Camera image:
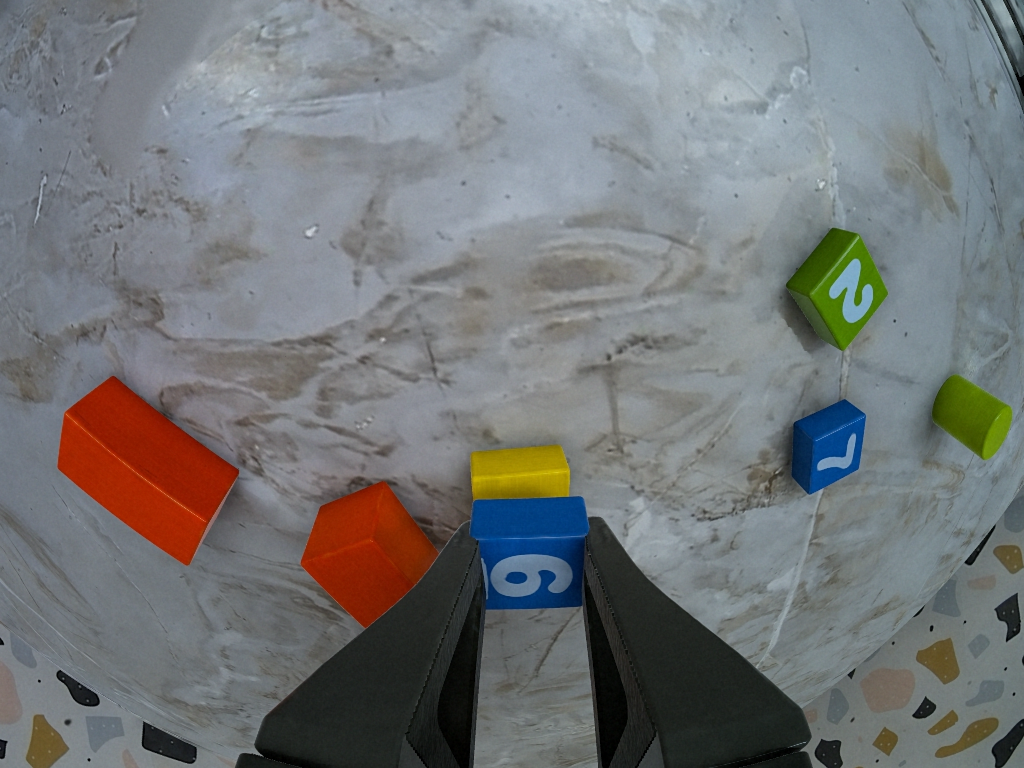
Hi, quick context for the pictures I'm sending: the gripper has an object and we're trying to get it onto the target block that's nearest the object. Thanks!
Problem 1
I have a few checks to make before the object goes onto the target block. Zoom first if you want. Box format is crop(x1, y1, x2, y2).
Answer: crop(350, 340, 610, 600)
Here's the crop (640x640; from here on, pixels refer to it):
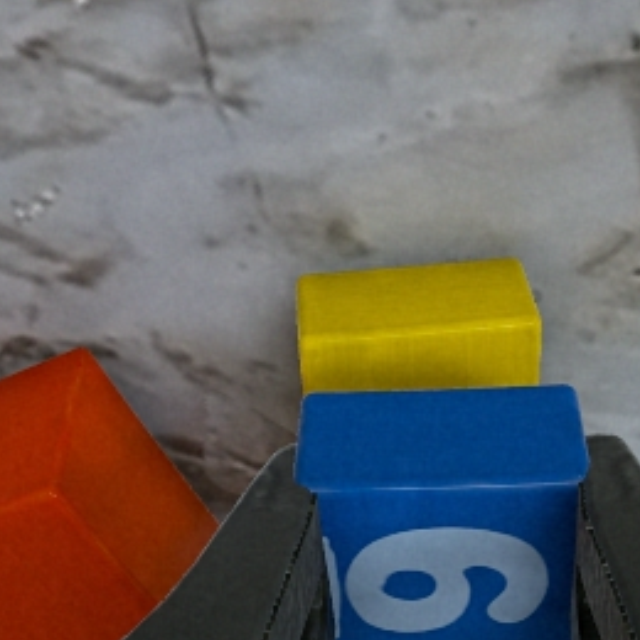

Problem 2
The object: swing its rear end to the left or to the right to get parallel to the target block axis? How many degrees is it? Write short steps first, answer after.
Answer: Leading end at (441, 481)
10 mm back along its center line: (443, 549)
If it were straight, that would be at (453, 547)
The difference has a component of 10.4 px to the left
At about 9.89 px/mm, that's 10.4 / 9.89 = 1.1 mm
Its rear end leans asin(1.1 / 10) = 6° that way, so its leading end points to the right
So: Right, 6 deg

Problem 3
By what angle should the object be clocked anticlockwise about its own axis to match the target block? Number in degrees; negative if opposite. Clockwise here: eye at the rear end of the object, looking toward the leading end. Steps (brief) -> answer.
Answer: Across its leading end, its midline runs from (312, 483) to (570, 475)
Matched to the target block, that would run from (312, 483) to (570, 476)
So it's rolled about 0°
So: 0

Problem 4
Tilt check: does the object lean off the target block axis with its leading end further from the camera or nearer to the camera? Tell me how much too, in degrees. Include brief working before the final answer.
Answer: Leading end at (441, 481)
10 mm back along its center line: (443, 549)
If it were straight, that would be at (453, 547)
The difference has a component of 0.5 px further from the camera
At about 6.55 px/mm, that's 0.5 / 6.55 = 0.1 mm
Its rear end leans asin(0.1 / 10) = 1° that way, so its leading end points nearer to the camera
So: Nearer, 1 deg

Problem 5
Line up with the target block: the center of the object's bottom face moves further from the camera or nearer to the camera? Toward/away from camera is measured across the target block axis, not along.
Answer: Further

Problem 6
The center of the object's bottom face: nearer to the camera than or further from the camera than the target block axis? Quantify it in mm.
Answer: Nearer, 5.9 mm

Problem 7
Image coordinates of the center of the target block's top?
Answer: (425, 425)

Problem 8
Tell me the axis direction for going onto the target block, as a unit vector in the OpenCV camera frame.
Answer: [-0.10, -0.41, 0.90]

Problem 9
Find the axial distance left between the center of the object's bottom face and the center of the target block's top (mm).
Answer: 16.5 mm

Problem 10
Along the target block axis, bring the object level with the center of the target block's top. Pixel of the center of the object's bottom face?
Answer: (423, 387)

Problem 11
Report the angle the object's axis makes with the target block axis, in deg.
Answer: 6 deg
